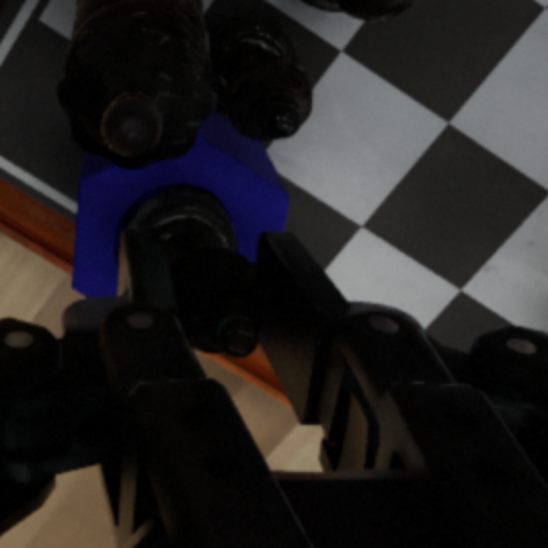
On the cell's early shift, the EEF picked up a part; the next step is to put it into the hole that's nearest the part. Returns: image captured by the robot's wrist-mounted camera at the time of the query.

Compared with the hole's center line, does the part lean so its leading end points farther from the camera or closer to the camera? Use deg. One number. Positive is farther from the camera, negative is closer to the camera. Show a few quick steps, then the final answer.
Leading end at (180, 248)
50 mm back along its center line: (218, 307)
If it were straight, that would be at (192, 349)
The difference has a component of 36.8 px closer to the camera
At about 4.61 px/mm, that's 36.8 / 4.61 = 8.0 mm
Its tail end leans asin(8.0 / 50) = 9° that way, so its leading end points farther from the camera
So: +9
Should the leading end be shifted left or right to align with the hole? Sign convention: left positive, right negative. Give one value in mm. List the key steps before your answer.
Leading end at (180, 248), hole at (177, 245)
Gap along the axis ≈ 4.6 mm
Pushed straight in, it lands at (179, 241)
Its miss has a component of 3.1 px right
Scale that way ≈ 3.93 px/mm
Offset = 3.1 / 3.93 = 0.8 mm
So: +0.8
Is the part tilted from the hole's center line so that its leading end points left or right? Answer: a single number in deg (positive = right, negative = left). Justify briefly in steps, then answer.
Leading end at (180, 248)
50 mm back along its center line: (218, 307)
If it were straight, that would be at (192, 349)
The difference has a component of 30.9 px right
At about 5.26 px/mm, that's 30.9 / 5.26 = 5.9 mm
Its tail end leans asin(5.9 / 50) = 7° that way, so its leading end points left
So: -7
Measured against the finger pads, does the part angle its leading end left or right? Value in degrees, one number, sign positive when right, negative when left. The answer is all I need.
+1
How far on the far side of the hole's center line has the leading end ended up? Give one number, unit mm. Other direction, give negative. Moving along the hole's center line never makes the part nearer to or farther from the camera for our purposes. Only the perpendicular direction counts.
-1.0
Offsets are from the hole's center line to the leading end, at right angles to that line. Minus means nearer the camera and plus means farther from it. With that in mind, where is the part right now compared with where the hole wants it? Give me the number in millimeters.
-1.0 mm
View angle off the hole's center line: 23°
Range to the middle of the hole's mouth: 21.1 cm
